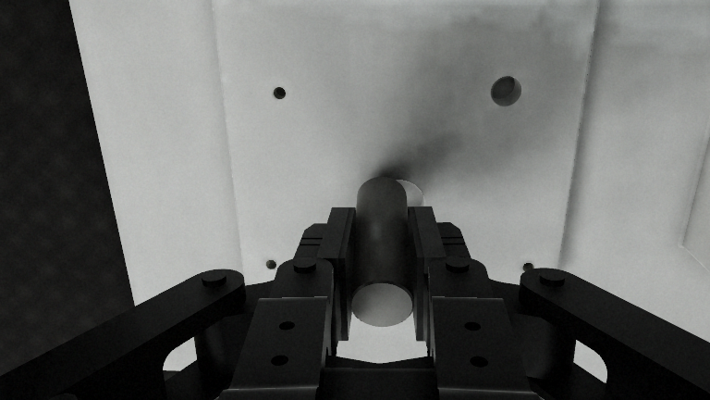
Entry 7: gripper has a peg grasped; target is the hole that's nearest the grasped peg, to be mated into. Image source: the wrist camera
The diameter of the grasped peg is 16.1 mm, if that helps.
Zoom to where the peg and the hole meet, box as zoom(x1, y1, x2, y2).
zoom(260, 100, 510, 350)
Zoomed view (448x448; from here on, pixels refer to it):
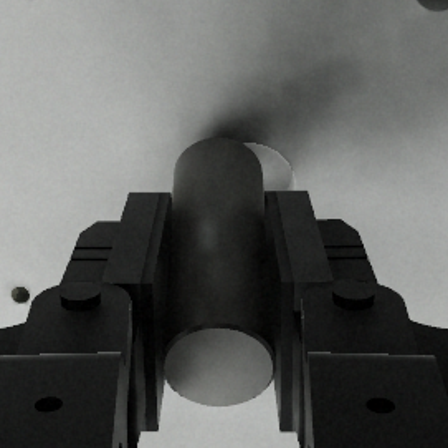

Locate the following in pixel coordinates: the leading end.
(218, 174)

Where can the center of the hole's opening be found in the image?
(248, 186)

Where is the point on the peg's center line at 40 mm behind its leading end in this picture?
(217, 323)

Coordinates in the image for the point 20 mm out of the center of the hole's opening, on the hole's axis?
(250, 235)

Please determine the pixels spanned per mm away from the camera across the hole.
4.9

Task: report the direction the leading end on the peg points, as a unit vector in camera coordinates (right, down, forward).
[0.04, -0.55, 0.83]

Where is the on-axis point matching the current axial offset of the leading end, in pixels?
(249, 195)

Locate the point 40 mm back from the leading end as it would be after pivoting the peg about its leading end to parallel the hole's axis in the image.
(213, 284)

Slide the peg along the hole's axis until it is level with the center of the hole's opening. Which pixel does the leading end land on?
(218, 165)

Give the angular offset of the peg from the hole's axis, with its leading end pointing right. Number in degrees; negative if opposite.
-1

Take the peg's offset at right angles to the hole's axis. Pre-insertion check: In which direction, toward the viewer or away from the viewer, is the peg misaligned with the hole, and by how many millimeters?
Toward the viewer, 4 mm

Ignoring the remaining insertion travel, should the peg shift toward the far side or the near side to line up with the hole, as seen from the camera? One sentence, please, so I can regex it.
It should shift toward the far side.

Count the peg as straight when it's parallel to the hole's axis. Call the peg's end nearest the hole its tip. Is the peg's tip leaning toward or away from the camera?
It's leaning toward the camera.

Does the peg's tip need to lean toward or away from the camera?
It needs to lean away from the camera.

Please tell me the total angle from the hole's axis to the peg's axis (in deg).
10 degrees

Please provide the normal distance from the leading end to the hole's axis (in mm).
7 mm
